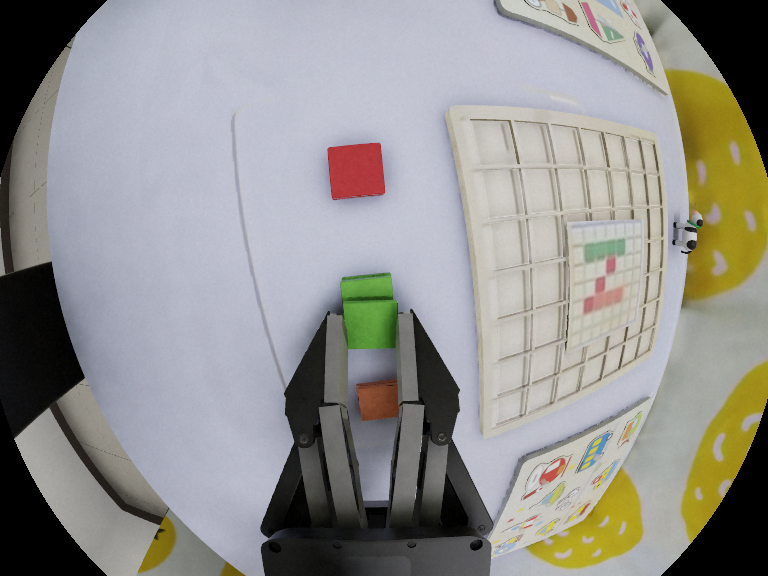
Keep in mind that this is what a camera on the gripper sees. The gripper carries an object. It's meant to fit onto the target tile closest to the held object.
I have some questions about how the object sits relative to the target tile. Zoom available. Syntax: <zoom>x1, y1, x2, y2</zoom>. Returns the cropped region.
<zoom>310, 240, 470, 400</zoom>
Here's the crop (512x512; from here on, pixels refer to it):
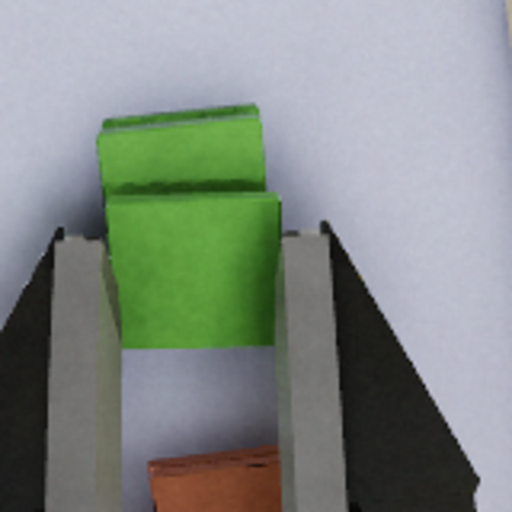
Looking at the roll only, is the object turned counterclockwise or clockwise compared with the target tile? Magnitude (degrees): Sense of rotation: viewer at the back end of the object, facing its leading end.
Clockwise, 4°
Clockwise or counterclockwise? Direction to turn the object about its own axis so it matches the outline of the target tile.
Counterclockwise
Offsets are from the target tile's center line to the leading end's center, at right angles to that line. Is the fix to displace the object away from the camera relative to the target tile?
No
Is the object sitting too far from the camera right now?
Yes
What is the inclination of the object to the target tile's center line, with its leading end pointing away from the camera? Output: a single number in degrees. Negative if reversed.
-6
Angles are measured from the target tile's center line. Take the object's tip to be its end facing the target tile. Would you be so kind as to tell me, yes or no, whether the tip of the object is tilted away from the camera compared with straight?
No
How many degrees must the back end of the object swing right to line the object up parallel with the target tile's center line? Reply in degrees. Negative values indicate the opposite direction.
5
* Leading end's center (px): (196, 269)
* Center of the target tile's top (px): (186, 206)
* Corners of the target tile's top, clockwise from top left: (94, 134), (262, 116), (274, 273), (114, 291)
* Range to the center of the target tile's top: 13.8 cm
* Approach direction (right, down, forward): [-0.10, -0.24, 0.97]
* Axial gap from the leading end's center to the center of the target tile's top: 5.5 mm
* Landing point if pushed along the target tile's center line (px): (194, 256)
